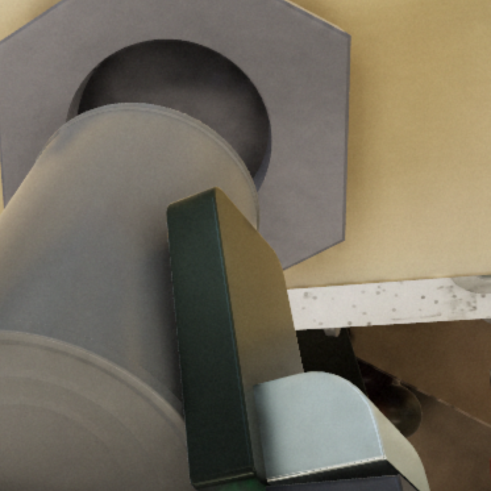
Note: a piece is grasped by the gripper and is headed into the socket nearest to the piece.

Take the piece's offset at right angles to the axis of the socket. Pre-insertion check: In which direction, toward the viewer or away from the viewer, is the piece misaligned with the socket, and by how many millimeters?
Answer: Away from the viewer, 6.4 mm
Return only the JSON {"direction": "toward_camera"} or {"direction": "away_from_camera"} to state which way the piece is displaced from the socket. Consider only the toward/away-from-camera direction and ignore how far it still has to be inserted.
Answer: {"direction": "away_from_camera"}
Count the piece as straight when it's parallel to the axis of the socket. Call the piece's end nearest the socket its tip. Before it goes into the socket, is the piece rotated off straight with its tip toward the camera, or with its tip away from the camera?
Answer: It's rotated with its tip toward the camera.
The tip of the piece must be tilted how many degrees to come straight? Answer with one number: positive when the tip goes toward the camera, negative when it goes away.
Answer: -14°
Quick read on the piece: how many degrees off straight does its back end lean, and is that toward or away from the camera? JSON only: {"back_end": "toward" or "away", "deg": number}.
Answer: {"back_end": "away", "deg": 14}
